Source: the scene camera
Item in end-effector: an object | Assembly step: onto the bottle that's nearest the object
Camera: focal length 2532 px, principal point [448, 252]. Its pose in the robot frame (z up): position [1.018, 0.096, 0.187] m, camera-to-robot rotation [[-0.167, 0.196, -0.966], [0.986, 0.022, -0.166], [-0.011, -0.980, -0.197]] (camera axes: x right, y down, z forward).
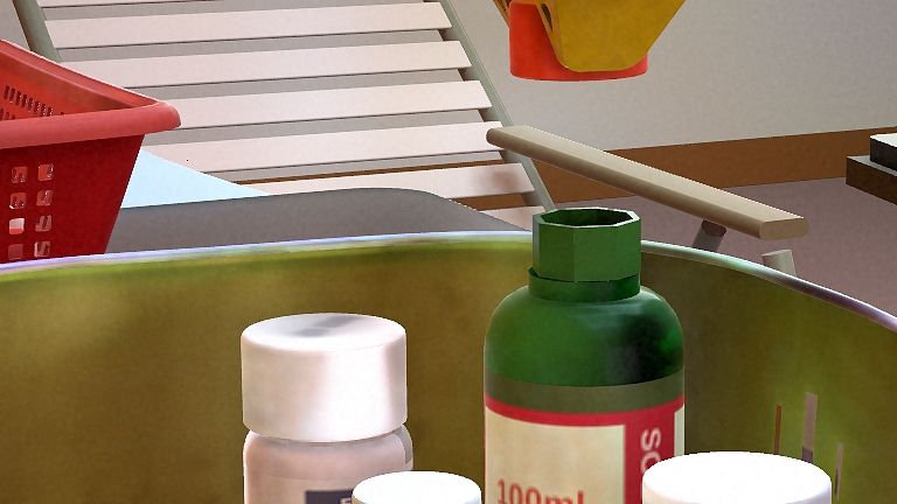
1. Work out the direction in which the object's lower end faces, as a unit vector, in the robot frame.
[0.00, 0.01, -1.00]
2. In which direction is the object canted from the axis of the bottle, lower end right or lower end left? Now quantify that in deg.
right, 1 degree
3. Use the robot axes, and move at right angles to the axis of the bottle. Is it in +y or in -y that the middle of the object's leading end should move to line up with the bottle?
+y
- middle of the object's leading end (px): [578, 72]
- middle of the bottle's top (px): [586, 216]
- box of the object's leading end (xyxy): [510, 64, 647, 81]
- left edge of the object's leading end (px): [509, 74]
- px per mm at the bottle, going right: 5.0
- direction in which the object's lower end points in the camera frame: [0.02, 0.98, 0.19]
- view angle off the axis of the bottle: 79 degrees
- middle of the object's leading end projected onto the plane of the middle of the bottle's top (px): [578, 217]
